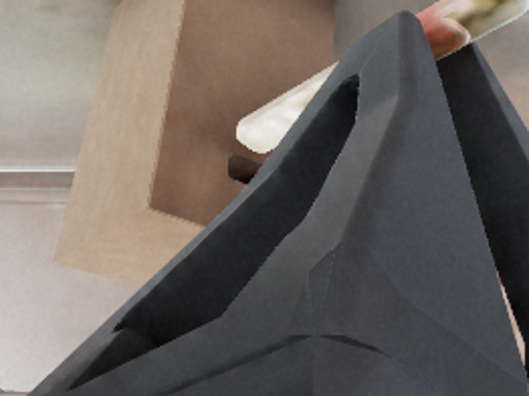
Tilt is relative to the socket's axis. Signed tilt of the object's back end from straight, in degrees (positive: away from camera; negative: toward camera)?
-2°
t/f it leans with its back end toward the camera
true
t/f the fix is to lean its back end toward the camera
false
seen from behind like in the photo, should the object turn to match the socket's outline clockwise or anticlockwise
anticlockwise
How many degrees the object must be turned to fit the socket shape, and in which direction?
17° counterclockwise
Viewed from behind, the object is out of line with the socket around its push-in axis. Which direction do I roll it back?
Counterclockwise
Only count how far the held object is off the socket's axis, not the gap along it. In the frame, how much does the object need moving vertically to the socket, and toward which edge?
5.8 mm, toward the bottom edge
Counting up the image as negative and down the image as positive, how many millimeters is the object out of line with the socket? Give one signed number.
-5.8 mm
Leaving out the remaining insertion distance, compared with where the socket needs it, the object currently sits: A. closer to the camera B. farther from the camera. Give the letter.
A
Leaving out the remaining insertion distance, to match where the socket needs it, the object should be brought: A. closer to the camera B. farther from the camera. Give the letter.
B
